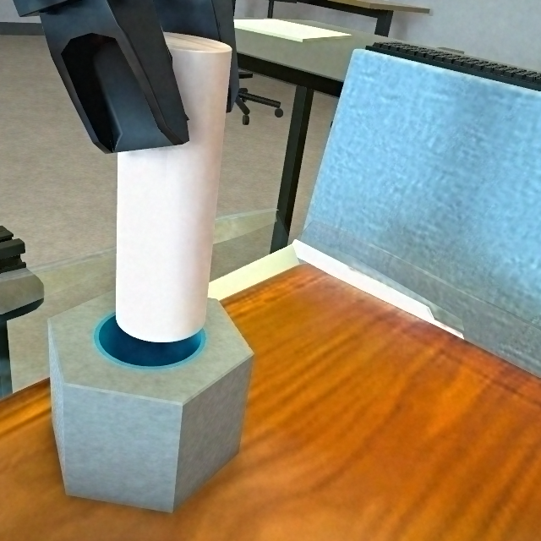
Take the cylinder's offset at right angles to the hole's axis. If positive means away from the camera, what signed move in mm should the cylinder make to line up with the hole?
-2.5 mm
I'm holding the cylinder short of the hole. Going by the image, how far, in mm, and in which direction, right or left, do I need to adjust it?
3.0 mm, left
